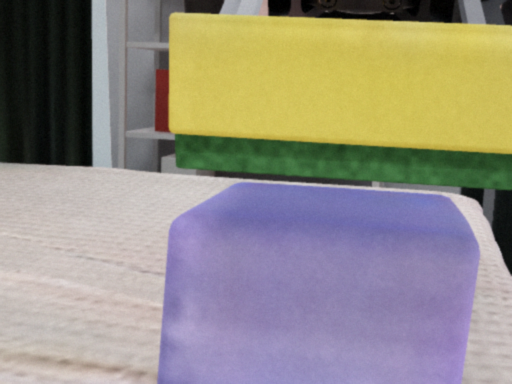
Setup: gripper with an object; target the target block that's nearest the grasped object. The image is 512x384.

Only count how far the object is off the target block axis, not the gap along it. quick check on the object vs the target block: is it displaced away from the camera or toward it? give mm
toward the camera, 5 mm
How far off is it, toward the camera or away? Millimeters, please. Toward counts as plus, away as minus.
+5 mm
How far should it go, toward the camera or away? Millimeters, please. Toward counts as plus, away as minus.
-5 mm
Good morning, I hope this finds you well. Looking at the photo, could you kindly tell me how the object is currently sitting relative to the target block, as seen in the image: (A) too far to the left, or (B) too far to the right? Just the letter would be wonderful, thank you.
B
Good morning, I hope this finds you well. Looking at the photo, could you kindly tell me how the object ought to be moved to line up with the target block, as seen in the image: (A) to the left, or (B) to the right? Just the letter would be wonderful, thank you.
A
